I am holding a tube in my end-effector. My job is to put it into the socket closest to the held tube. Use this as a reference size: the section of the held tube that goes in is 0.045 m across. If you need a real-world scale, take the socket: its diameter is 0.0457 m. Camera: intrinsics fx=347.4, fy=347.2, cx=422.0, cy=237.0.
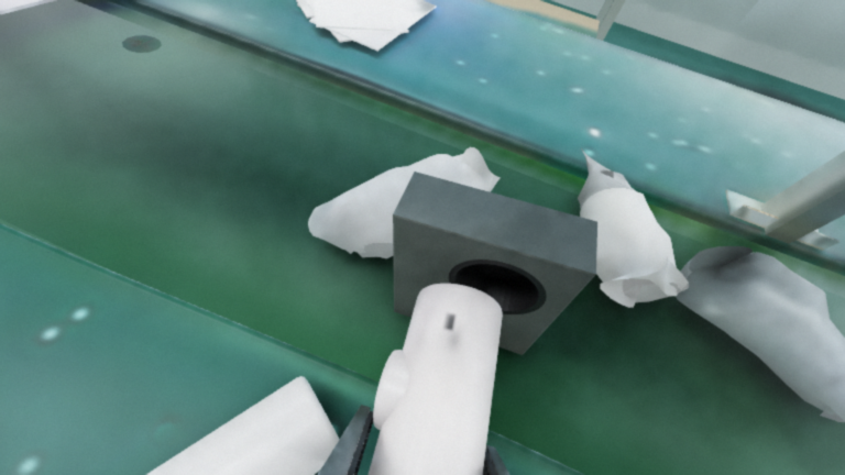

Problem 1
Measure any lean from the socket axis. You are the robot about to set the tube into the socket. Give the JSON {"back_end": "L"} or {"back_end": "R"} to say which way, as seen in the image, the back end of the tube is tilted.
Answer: {"back_end": "R"}
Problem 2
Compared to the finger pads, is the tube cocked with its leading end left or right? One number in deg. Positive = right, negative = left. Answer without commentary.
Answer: -1
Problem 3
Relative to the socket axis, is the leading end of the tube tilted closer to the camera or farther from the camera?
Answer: closer
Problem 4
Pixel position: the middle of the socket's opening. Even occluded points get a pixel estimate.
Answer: [495, 289]
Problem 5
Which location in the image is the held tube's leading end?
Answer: [460, 301]
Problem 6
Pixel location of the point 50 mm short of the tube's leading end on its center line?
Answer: [439, 401]
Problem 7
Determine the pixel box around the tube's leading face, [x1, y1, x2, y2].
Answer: [420, 281, 501, 319]
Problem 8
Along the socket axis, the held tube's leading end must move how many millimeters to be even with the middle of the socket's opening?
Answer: 14 mm
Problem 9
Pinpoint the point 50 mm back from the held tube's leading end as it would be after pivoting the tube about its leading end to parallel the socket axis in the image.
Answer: [432, 397]
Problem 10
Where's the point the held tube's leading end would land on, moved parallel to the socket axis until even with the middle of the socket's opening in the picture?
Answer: [466, 280]
